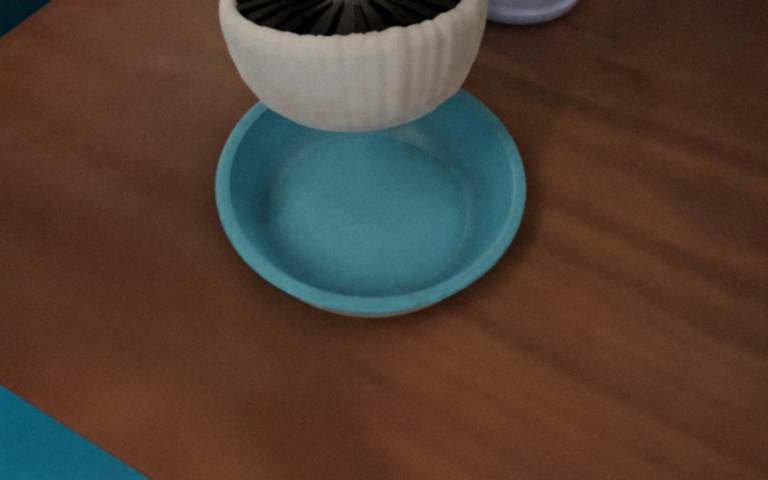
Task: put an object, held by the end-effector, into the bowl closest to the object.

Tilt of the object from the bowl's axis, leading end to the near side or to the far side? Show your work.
Leading end at (361, 88)
10 mm back along its center line: (356, 37)
If it were straight, that would be at (360, 45)
The difference has a component of 10.0 px to the far side
At about 3.68 px/mm, that's 10.0 / 3.68 = 2.7 mm
Its rear end leans asin(2.7 / 10) = 16° that way, so its leading end points to the near side
Answer: near side
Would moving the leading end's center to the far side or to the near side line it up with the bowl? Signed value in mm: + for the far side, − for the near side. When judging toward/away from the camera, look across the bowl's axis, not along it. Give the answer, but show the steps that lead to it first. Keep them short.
Leading end at (361, 88), bowl at (371, 168)
Gap along the axis ≈ 26.2 mm
Pushed straight in, it lands at (362, 173)
Its miss has a component of 4.8 px to the near side
Scale that way ≈ 3.34 px/mm
Offset = 4.8 / 3.34 = 1.4 mm
Answer: 1.4
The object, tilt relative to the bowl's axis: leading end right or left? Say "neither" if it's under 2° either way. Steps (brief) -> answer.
Leading end at (361, 88)
10 mm back along its center line: (356, 37)
If it were straight, that would be at (360, 45)
The difference has a component of 4.0 px left
At about 5.57 px/mm, that's 4.0 / 5.57 = 0.7 mm
Its rear end leans asin(0.7 / 10) = 4° that way, so its leading end points right
Answer: right
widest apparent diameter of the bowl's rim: 285 px
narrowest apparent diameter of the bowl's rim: 224 px
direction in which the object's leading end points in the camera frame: [0.05, 0.74, 0.68]
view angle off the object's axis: 63°
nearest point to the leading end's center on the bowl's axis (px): (372, 83)
